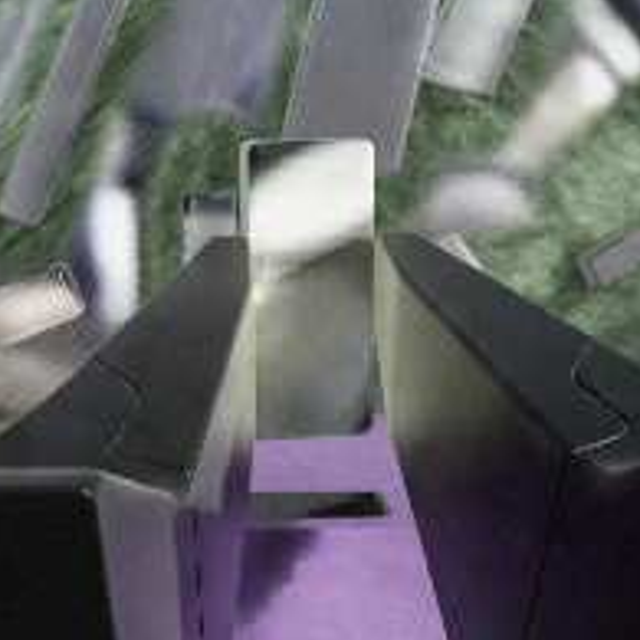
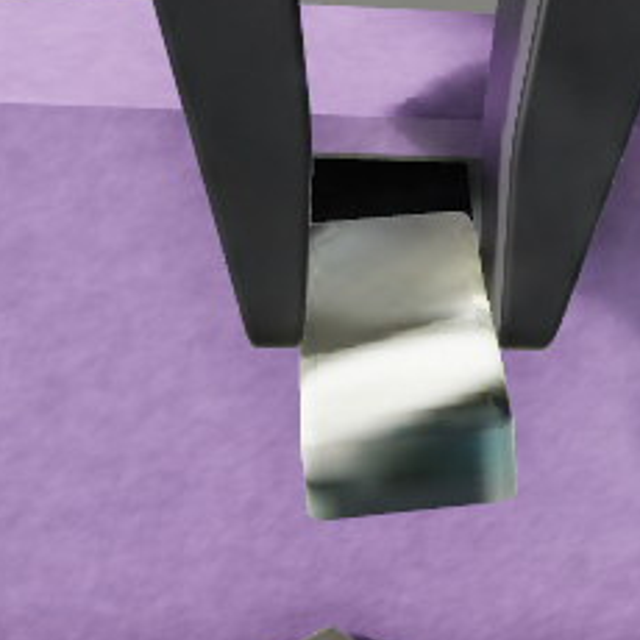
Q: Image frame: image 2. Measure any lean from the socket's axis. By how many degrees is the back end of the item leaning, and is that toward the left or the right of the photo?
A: 2.0°, toward the right.
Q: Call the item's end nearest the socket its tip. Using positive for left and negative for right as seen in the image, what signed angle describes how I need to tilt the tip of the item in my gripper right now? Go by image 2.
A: -2.0°
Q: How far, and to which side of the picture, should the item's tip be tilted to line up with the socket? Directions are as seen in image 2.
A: 2.0° to the right
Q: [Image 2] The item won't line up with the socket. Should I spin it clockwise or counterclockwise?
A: Spin it 6.3° clockwise.
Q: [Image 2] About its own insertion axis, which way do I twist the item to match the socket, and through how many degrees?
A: Clockwise, through 6.3 degrees.
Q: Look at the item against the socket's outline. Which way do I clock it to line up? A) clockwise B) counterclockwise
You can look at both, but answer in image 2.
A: A
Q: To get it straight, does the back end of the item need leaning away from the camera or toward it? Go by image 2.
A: Away from the camera
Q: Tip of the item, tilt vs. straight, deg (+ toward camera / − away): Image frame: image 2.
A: -4.5°
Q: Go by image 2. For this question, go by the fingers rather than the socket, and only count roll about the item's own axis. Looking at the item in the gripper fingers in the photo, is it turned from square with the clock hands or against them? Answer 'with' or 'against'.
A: against
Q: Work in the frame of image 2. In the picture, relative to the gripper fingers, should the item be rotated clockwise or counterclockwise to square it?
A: It should be rotated clockwise.
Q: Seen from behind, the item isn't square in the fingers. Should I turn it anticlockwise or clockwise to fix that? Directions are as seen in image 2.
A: clockwise
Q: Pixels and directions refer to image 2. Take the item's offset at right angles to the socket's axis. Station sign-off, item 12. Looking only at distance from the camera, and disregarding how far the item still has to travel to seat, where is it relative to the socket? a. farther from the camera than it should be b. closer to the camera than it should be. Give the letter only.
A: b
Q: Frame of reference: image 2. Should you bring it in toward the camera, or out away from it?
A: Out away from it
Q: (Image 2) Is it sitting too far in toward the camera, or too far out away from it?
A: Too far in toward the camera
